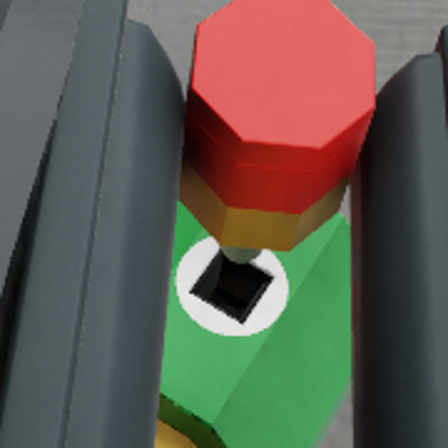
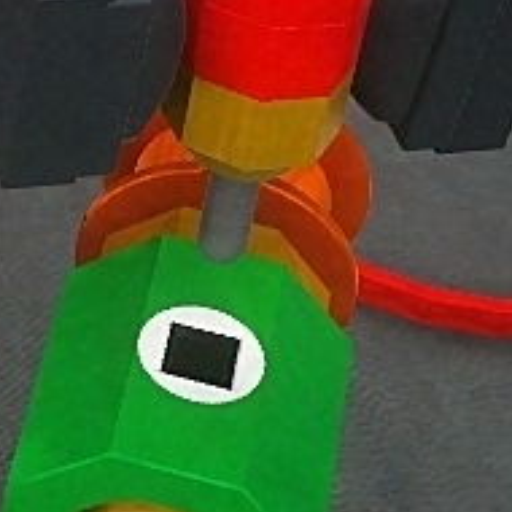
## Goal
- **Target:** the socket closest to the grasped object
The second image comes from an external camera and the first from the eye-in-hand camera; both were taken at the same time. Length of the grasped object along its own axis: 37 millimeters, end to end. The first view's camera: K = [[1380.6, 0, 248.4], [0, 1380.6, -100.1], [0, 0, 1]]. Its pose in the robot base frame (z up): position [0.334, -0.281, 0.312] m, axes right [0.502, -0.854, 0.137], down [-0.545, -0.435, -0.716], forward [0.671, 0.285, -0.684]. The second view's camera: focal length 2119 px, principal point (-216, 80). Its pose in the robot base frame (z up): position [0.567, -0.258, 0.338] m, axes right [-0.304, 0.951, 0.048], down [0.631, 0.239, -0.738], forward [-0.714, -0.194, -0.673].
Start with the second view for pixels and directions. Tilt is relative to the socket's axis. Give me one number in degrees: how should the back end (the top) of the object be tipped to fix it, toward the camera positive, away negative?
+6.7°
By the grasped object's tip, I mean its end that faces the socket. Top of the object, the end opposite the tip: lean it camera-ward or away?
Camera-ward
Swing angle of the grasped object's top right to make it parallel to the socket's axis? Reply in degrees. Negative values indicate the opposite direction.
2.5
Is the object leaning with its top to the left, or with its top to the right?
Top to the left
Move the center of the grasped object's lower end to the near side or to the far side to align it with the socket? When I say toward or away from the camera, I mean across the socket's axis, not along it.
Near side
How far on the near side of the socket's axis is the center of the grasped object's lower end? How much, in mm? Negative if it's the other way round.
-3
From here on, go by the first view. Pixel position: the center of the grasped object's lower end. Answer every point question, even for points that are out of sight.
(239, 248)
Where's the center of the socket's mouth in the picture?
(232, 283)
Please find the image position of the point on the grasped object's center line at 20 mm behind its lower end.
(261, 158)
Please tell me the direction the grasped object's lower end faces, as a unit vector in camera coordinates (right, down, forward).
[-0.11, 0.63, 0.77]
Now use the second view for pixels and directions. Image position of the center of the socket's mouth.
(200, 353)
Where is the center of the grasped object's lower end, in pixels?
(218, 254)
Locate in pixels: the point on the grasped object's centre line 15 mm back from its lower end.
(244, 135)
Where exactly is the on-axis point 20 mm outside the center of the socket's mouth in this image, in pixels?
(238, 219)
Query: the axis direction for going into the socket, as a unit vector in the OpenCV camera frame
[-0.05, 0.74, 0.67]
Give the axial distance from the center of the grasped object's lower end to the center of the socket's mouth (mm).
12
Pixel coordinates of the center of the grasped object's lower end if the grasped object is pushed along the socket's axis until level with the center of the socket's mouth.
(197, 332)
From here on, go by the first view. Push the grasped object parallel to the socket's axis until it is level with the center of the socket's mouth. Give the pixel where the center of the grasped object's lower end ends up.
(226, 305)
